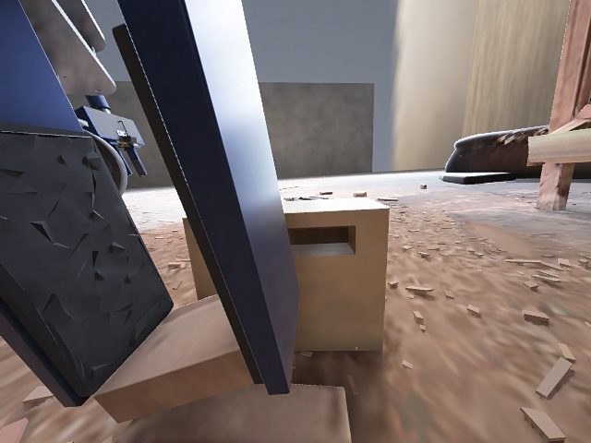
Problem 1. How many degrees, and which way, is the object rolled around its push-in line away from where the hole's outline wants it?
20° counterclockwise.

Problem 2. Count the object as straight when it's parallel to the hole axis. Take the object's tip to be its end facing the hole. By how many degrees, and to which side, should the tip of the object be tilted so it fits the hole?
2° to the right

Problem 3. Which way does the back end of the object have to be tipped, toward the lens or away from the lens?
Toward the lens

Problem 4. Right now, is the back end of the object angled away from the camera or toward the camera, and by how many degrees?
Away from the camera, 2 degrees

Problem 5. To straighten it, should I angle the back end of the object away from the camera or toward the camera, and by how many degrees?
Toward the camera, 2 degrees

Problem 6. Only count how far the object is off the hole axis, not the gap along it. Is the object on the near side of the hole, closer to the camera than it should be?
No

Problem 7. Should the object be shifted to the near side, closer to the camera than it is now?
Yes

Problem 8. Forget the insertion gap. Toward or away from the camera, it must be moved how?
Toward the camera

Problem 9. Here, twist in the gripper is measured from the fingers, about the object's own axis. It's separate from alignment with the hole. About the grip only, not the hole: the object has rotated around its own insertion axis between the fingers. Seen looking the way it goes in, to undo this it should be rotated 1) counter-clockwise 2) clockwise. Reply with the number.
2

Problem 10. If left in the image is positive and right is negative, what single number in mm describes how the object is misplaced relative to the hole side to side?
+19.7 mm

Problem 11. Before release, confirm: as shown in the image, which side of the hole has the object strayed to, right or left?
Left

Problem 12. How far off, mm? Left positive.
19.7 mm
